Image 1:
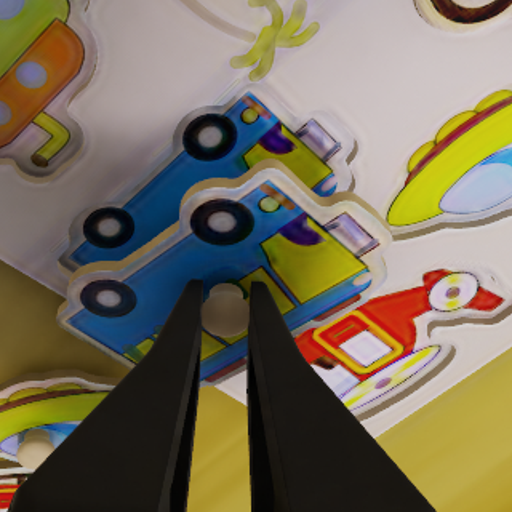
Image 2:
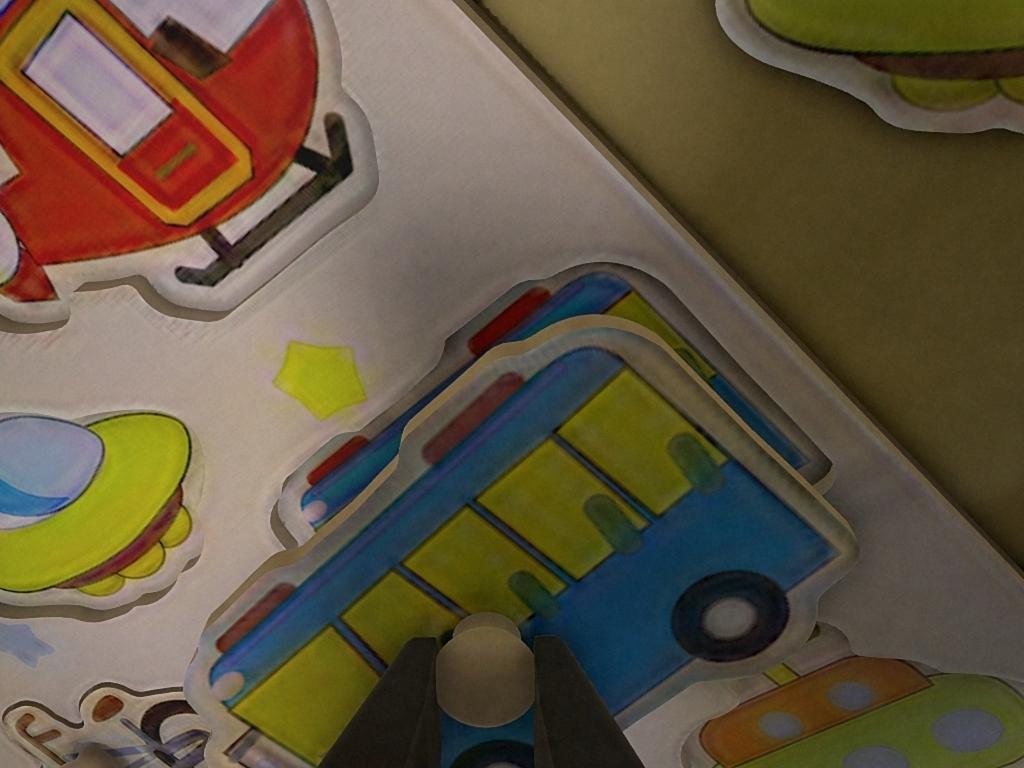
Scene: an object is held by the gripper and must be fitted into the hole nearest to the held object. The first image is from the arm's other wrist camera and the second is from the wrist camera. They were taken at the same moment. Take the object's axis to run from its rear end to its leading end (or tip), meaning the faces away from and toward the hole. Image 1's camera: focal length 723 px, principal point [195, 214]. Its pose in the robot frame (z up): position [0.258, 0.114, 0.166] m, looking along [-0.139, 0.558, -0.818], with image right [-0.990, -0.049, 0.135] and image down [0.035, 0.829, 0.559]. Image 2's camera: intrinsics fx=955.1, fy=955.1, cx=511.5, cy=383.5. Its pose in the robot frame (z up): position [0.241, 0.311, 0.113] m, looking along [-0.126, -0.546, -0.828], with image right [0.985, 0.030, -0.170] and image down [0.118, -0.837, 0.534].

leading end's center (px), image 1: [224, 281]
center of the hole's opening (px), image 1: [214, 215]
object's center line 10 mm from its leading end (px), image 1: [223, 312]
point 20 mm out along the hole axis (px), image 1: [227, 261]
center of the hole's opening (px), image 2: [513, 518]
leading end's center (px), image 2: [491, 628]
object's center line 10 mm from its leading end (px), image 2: [490, 688]
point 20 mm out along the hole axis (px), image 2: [487, 622]
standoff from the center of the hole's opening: 23.5 mm
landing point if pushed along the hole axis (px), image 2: [522, 503]
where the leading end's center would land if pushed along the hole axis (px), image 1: [209, 224]
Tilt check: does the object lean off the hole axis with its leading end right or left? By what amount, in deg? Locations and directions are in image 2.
left, 8.5°
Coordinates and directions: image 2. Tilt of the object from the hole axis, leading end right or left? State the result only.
left
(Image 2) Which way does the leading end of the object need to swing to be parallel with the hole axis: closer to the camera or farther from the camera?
closer
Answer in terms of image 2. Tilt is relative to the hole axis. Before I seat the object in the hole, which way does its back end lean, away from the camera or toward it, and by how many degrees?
Toward the camera, by 8.6 degrees.
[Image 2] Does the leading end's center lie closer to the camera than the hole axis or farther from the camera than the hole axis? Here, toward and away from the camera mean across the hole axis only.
closer
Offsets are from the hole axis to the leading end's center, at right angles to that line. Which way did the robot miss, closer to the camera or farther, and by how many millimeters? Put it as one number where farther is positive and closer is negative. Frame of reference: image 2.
-3.2 mm
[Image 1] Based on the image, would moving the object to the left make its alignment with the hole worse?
Yes
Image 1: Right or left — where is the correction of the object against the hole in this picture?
Right
